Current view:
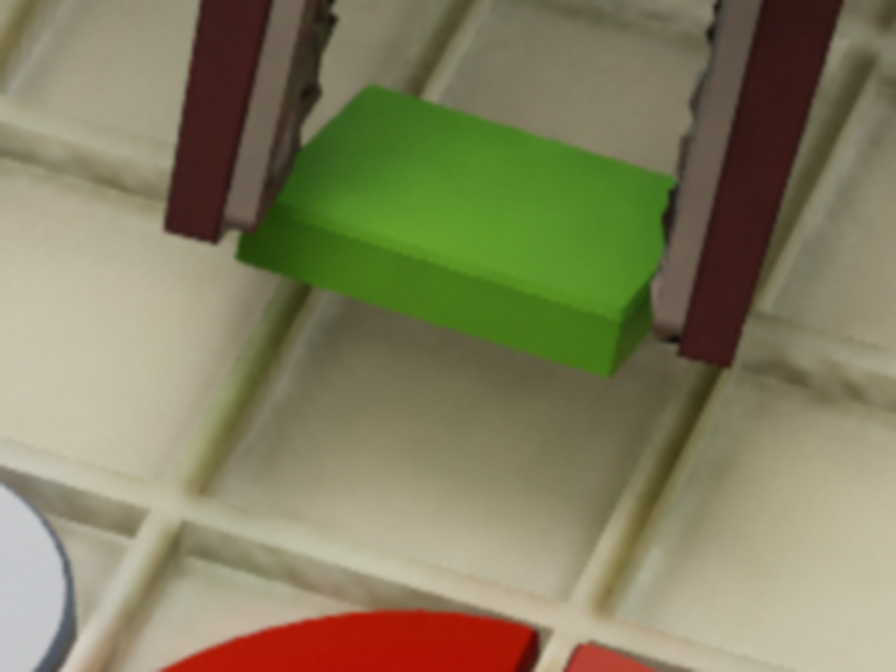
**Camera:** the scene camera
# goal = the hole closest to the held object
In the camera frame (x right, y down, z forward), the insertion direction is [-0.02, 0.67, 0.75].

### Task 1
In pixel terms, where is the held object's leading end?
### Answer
[477, 257]
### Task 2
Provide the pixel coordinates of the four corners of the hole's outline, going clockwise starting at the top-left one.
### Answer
[349, 220], [712, 323], [568, 604], [194, 495]
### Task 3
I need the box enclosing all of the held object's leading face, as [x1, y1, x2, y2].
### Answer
[231, 141, 714, 379]
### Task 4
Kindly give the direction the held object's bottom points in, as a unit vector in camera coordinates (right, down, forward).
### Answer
[-0.22, 0.89, 0.40]
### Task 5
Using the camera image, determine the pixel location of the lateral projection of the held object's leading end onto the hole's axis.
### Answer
[456, 315]
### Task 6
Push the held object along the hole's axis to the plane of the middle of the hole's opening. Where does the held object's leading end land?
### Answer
[478, 349]
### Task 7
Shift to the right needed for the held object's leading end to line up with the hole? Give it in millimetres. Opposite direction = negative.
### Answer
-1.5
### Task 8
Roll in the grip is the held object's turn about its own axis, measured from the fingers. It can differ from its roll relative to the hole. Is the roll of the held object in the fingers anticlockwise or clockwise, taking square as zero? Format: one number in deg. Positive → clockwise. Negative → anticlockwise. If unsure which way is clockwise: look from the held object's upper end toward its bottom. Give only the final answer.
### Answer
10
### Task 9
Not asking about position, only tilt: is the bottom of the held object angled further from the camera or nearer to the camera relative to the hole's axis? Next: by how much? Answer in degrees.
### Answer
Nearer, 24°
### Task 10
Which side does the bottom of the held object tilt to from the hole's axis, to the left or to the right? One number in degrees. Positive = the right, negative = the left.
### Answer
-12
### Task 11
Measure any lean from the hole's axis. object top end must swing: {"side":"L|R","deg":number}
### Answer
{"side":"L","deg":12}
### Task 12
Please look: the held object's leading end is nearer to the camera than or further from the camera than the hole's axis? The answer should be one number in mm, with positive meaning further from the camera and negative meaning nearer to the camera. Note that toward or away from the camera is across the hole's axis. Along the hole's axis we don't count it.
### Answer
5.3
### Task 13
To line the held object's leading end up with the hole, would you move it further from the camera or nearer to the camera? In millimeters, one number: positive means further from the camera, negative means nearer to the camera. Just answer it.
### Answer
-5.3
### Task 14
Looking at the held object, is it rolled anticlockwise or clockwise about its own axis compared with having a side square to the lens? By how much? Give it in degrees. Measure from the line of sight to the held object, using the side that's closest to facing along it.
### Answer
Clockwise, 12°
